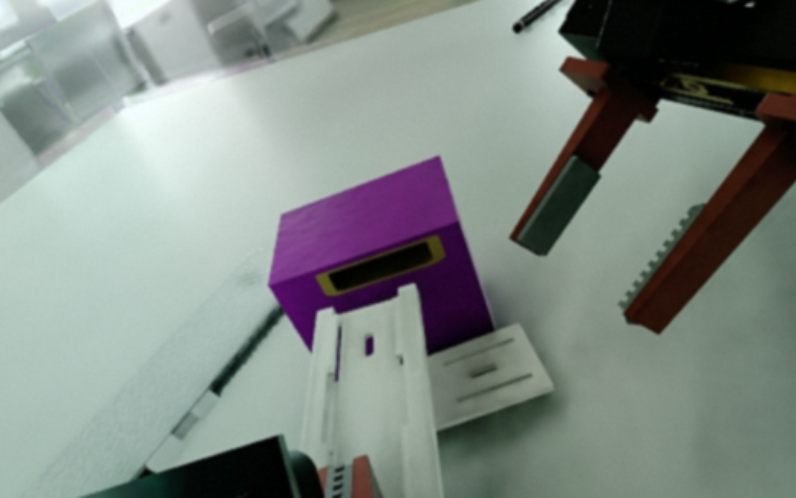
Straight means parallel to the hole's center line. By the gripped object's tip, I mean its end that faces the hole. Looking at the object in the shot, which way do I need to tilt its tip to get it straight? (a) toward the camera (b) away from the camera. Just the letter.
a
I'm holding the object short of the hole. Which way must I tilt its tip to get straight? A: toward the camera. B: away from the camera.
A
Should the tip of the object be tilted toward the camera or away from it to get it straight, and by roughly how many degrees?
Toward the camera, 3°
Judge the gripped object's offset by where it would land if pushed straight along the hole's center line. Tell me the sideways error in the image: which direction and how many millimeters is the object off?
Left, 5.9 mm
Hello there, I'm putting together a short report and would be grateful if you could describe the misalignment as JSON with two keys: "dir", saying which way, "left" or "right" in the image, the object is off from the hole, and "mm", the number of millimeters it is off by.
{"dir": "left", "mm": 5.9}
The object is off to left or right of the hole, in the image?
Left
